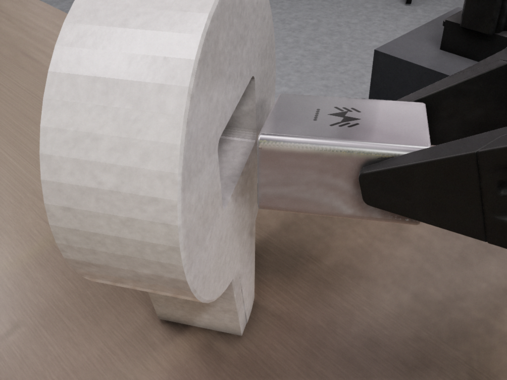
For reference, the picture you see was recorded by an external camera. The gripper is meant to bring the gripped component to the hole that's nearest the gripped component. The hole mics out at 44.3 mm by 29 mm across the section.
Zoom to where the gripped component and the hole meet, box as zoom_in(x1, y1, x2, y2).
zoom_in(180, 0, 440, 260)
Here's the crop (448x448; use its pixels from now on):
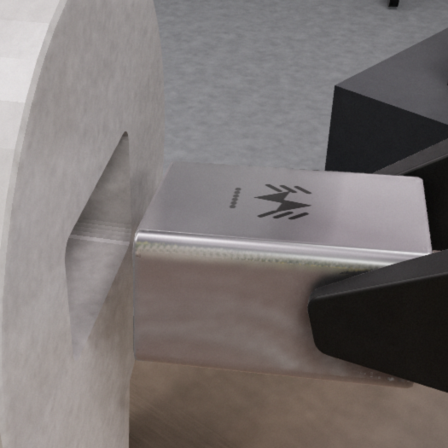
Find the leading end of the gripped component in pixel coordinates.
[152, 255]
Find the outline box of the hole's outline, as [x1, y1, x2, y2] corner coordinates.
[63, 124, 131, 368]
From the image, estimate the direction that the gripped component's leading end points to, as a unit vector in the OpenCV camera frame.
[-0.98, -0.10, 0.19]
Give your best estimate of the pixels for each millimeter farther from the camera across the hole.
1.2
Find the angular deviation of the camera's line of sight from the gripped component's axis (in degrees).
80 deg
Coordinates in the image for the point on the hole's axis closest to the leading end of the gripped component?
[150, 248]
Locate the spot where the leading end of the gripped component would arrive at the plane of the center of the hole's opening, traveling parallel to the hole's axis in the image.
[104, 249]
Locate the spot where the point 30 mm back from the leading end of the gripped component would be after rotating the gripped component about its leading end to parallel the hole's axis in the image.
[302, 275]
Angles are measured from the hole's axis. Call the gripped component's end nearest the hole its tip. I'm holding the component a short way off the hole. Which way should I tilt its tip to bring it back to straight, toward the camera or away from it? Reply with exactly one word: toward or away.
away
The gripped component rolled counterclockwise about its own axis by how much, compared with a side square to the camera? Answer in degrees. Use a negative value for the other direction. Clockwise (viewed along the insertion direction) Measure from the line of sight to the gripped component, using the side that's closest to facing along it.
26
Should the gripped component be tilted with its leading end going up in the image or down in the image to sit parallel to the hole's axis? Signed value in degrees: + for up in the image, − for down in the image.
3
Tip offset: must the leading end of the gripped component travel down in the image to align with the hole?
No
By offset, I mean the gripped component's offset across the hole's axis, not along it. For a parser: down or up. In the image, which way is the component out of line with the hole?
down
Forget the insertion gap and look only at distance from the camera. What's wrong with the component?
Too far from the camera.
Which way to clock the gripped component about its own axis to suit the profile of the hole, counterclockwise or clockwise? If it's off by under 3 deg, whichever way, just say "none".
Counterclockwise
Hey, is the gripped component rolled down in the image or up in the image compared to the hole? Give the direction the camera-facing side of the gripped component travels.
Up
